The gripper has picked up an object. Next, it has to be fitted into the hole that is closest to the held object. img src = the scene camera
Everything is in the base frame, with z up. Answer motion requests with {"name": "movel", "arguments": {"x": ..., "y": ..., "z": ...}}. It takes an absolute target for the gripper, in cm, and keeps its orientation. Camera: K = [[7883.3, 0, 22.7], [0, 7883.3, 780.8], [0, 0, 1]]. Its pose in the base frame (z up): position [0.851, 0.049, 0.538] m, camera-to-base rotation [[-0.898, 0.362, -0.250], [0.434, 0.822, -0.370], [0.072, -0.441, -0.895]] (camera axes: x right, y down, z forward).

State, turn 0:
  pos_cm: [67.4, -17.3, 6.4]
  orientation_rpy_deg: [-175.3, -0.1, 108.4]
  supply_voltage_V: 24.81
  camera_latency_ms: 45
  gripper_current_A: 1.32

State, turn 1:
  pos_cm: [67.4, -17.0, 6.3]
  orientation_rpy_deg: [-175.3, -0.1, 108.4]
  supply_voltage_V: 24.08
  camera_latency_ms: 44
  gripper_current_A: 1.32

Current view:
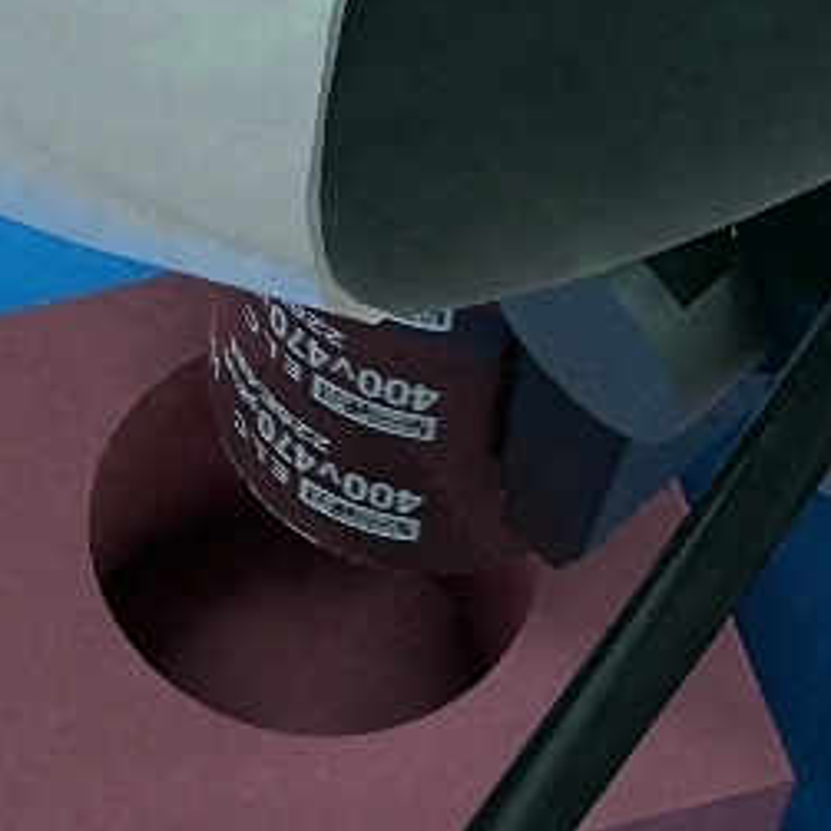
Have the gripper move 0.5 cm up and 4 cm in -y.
{"name": "movel", "arguments": {"x": 67.4, "y": -21.0, "z": 6.8}}
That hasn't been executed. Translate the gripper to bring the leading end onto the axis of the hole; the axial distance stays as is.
{"name": "movel", "arguments": {"x": 68.6, "y": -16.4, "z": 6.3}}
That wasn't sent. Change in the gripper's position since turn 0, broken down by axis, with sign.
[0.0, 0.3, -0.1]
